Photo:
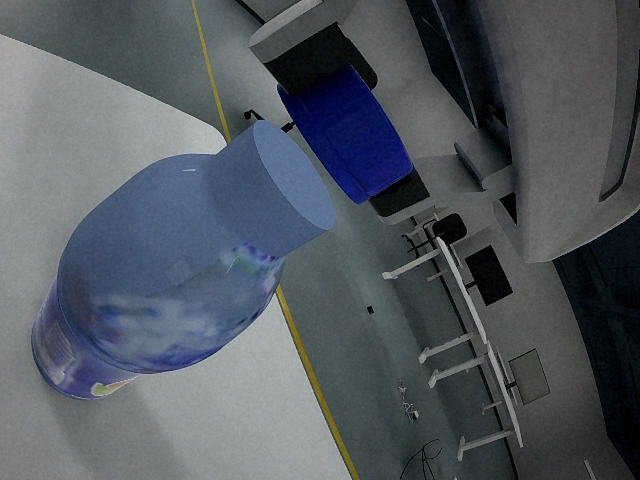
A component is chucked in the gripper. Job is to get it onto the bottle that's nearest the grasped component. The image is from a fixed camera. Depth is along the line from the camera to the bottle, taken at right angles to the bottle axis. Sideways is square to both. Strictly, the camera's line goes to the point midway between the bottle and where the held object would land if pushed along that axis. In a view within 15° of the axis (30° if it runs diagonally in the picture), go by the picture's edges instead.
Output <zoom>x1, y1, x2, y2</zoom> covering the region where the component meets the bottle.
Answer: <zoom>180, 30, 460, 310</zoom>
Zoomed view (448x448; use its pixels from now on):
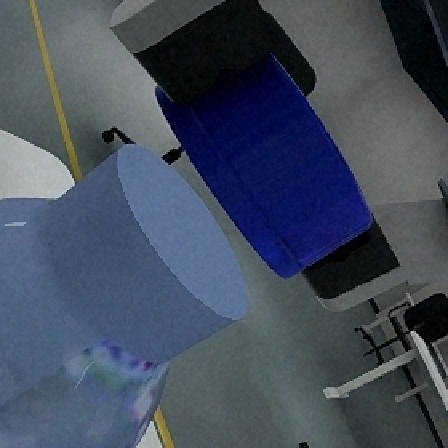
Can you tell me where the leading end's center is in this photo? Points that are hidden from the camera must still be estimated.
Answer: (224, 181)
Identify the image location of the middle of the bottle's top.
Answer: (188, 227)
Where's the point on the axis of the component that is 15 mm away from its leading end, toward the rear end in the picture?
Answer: (297, 134)
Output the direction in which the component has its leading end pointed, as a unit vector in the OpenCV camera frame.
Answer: [-0.82, 0.50, 0.28]
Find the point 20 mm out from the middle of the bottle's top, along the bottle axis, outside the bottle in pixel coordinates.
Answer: (288, 160)
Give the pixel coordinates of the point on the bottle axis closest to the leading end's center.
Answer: (227, 200)
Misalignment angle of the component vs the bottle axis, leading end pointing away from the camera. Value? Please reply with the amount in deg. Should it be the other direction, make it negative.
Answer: -6
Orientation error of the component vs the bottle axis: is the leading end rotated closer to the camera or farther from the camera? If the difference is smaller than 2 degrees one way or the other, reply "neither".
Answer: closer
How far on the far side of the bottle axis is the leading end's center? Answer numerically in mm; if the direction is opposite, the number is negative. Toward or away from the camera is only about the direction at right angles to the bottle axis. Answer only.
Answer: +6
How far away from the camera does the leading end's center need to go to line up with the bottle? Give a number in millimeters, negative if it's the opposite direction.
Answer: -6
